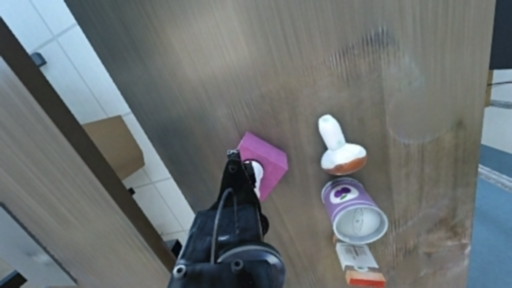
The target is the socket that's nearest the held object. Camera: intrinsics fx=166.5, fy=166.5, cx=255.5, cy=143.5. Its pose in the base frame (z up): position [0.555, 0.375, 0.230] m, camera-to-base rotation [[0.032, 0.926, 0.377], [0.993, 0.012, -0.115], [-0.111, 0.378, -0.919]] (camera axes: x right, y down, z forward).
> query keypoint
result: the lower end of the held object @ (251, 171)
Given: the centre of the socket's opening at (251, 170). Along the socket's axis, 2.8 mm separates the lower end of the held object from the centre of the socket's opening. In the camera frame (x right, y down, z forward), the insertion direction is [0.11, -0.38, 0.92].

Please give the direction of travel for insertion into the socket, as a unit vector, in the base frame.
[0.00, 0.00, -1.00]
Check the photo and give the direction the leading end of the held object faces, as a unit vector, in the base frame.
[0.07, 0.00, -1.00]
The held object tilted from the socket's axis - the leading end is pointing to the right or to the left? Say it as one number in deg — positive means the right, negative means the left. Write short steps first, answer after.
Leading end at (251, 171)
10 mm back along its center line: (250, 175)
If it were straight, that would be at (250, 175)
The difference has a component of 0.1 px to the left
At about 0.82 px/mm, that's 0.1 / 0.82 = 0.1 mm
Its rear end leans asin(0.1 / 10) = 1° that way, so its leading end points to the right
So: 1
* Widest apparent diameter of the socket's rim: 26 px
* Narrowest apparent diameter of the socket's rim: 22 px
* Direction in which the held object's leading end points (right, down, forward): [0.11, -0.32, 0.94]
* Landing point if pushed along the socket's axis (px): (251, 170)
